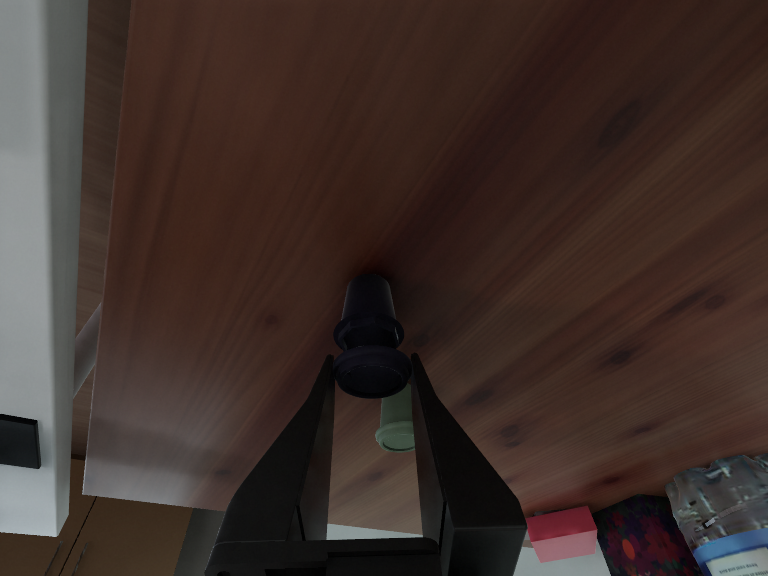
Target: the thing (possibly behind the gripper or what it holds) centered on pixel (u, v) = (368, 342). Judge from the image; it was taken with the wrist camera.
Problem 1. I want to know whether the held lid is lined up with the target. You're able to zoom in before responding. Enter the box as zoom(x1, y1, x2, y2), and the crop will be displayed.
zoom(320, 290, 440, 410)
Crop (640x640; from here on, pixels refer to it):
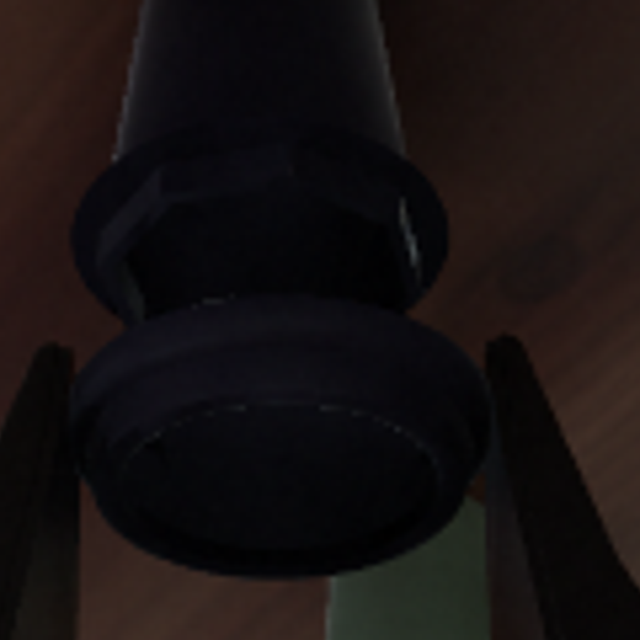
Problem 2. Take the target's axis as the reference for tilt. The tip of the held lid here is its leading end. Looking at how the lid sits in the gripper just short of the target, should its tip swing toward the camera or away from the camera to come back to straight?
Its tip should swing 3° away from the camera.
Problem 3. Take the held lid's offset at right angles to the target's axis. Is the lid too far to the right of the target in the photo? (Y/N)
Y
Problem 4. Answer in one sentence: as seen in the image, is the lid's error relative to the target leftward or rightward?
Its error is rightward.
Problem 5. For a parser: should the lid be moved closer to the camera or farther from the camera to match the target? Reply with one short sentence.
It should be moved farther from the camera.
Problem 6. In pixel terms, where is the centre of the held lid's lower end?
[280, 416]
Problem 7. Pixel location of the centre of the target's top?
[259, 282]
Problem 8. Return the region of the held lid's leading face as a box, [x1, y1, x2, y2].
[65, 293, 493, 522]
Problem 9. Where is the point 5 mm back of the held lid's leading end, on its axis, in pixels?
[280, 469]
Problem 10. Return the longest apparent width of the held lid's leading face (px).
428
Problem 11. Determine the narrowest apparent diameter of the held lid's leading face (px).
228
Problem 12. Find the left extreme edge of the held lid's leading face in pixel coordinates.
[65, 418]
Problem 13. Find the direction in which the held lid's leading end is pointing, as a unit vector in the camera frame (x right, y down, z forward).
[-0.02, -0.73, 0.69]
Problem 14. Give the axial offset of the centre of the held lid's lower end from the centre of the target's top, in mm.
18.3
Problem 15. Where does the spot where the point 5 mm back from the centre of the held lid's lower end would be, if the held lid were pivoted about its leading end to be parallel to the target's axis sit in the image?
[281, 467]
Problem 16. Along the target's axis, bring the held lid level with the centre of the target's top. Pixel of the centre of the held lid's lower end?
[277, 247]
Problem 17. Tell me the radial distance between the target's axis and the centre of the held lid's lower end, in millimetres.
5.4
